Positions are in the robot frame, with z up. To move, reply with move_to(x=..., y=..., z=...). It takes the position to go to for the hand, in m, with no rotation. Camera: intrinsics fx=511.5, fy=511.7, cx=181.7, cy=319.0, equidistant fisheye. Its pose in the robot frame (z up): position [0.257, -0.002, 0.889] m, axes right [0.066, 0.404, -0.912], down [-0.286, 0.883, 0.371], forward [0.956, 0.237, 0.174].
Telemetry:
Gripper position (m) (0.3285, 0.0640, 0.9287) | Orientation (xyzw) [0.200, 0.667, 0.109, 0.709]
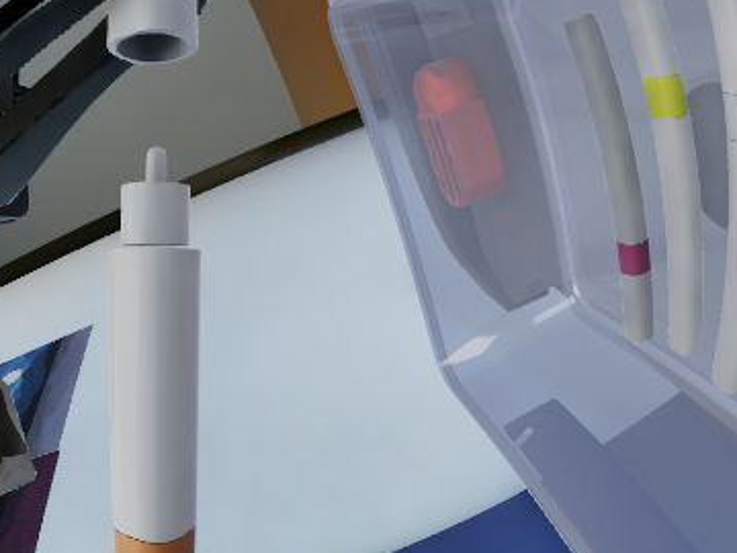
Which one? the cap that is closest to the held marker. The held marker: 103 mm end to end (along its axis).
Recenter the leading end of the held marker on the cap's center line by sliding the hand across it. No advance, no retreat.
move_to(x=0.3260, y=0.0635, z=0.9288)
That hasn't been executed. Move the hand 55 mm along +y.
move_to(x=0.3285, y=0.1190, z=0.9287)
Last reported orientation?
[0.200, 0.667, 0.109, 0.709]
